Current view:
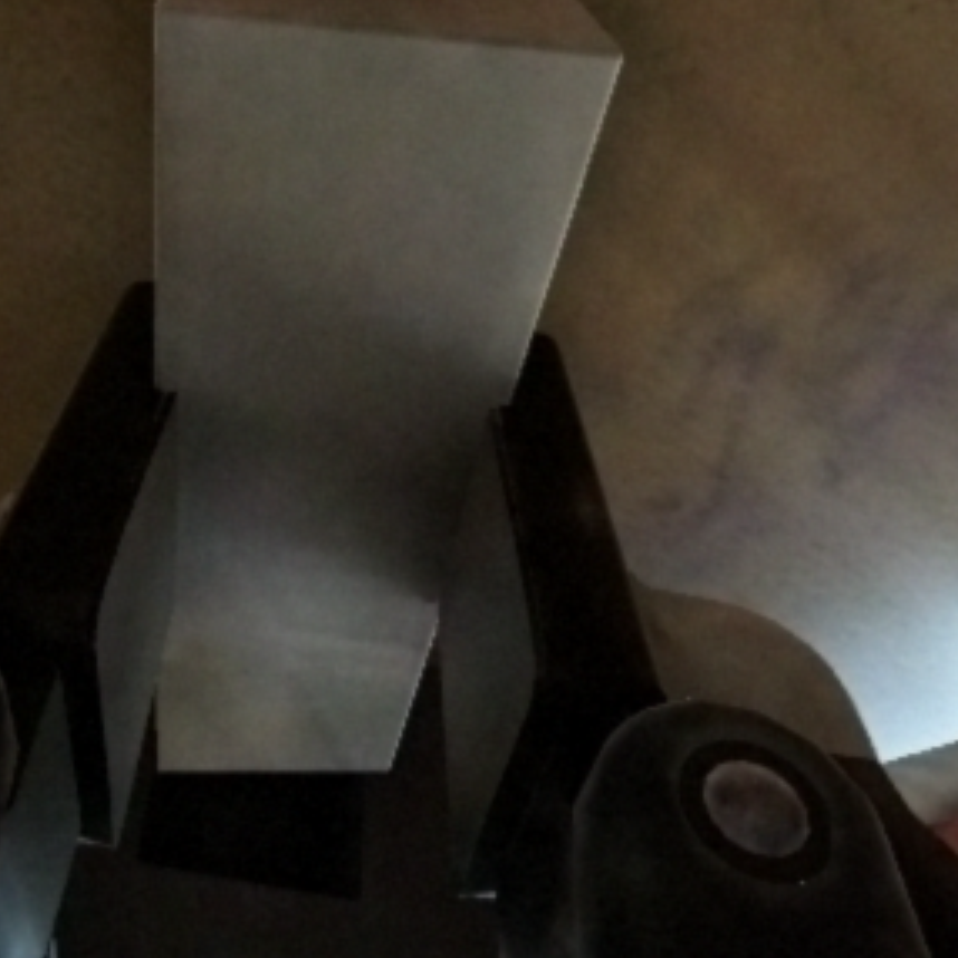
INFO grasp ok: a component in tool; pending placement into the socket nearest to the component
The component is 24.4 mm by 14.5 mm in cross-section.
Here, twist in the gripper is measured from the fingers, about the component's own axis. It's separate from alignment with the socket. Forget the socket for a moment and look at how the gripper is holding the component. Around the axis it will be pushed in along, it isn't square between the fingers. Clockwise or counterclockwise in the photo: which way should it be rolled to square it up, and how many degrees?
clockwise, 8 degrees
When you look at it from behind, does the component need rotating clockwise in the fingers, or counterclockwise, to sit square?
clockwise
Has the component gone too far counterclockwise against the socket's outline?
Yes
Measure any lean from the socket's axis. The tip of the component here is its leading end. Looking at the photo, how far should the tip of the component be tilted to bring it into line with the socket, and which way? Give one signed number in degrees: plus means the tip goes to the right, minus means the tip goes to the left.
-11°
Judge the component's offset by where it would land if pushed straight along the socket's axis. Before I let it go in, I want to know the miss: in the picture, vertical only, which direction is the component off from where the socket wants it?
Up
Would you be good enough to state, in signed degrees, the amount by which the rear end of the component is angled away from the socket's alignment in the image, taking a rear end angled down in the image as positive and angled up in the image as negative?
-5°
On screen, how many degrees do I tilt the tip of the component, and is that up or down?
5°, up
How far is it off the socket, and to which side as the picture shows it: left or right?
3.2 mm to the left
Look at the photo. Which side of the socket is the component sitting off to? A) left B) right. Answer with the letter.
A
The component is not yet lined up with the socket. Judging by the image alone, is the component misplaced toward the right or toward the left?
Toward the left
